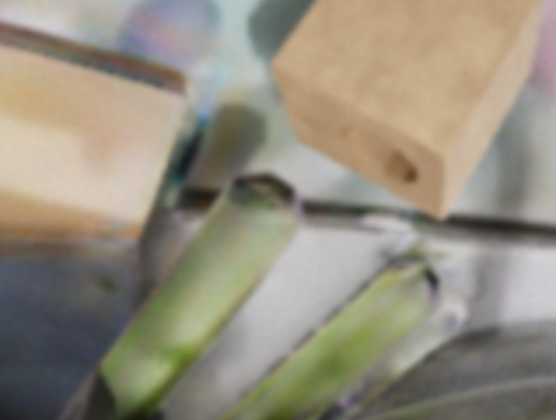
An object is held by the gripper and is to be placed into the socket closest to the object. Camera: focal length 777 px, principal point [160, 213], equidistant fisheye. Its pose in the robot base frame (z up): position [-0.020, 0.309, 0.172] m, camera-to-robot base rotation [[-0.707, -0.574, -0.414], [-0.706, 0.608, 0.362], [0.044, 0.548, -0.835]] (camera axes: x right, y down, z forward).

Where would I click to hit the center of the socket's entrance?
[378, 155]
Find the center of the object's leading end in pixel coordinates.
[283, 180]
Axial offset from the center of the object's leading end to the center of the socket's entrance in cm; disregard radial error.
1.18 cm
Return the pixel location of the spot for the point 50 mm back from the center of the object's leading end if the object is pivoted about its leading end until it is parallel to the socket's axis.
[124, 403]
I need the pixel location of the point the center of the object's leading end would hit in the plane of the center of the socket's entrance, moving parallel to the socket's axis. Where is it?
[318, 130]
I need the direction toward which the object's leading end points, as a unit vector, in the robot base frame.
[0.12, -0.95, -0.30]
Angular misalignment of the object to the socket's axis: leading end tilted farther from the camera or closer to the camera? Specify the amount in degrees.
Closer, 15°
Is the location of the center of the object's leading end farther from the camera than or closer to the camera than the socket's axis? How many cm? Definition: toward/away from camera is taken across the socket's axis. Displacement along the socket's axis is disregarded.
Farther, 0.81 cm
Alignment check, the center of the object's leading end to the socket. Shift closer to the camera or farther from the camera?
Closer
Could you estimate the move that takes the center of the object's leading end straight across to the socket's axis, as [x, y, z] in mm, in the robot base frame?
[-5.4, -6.7, 11.3]
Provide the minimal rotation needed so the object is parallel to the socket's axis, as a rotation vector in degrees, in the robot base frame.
[13, 4, -6]
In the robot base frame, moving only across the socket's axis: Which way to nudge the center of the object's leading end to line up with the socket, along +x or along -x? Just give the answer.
-x
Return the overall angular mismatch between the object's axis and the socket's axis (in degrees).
15°
